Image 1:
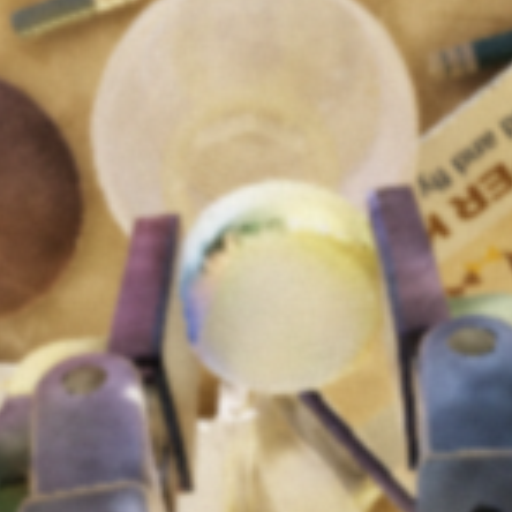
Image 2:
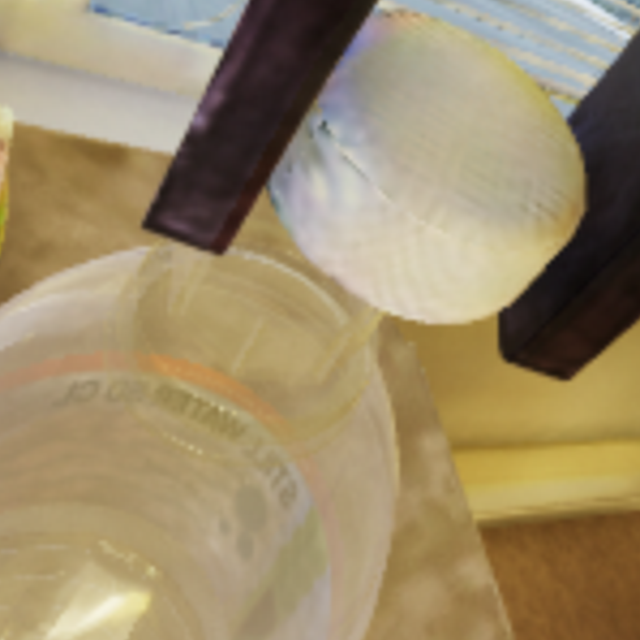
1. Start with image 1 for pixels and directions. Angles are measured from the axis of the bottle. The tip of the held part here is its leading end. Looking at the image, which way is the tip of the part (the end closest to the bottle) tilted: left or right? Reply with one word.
left
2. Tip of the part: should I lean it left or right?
Right.
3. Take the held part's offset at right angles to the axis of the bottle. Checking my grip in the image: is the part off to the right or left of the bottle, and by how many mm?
Right, 5.7 mm
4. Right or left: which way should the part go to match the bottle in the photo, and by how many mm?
Left, 5.7 mm
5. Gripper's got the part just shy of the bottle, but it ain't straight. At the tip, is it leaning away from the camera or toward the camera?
Toward
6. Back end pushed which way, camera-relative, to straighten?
Toward the camera.
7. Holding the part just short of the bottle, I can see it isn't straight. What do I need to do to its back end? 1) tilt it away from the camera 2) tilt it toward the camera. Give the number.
2
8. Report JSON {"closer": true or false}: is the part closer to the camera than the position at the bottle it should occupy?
{"closer": false}
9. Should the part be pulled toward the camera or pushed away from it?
pulled
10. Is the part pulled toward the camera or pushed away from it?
pushed
